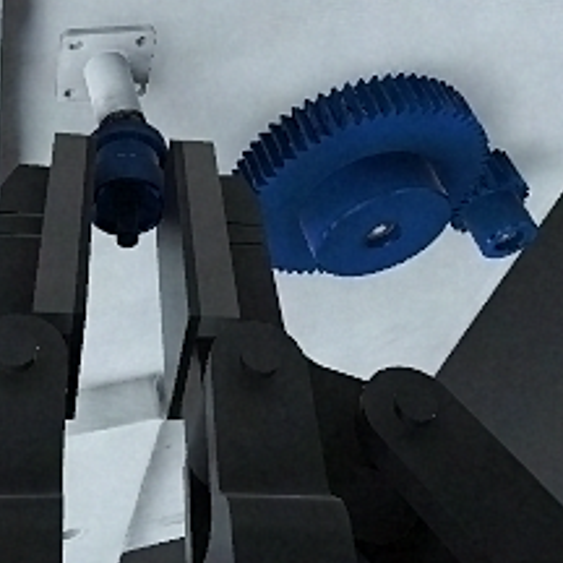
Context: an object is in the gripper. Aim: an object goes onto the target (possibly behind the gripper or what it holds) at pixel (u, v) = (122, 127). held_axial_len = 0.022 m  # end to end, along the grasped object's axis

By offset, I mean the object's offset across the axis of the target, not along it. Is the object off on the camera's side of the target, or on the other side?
the other side
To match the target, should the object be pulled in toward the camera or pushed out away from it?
Pulled in
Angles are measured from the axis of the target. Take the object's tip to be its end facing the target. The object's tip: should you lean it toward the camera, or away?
toward
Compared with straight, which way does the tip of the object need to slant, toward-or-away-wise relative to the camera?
Toward the camera
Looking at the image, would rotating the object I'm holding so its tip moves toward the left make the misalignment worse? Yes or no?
No
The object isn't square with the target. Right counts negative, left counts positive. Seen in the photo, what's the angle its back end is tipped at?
9°
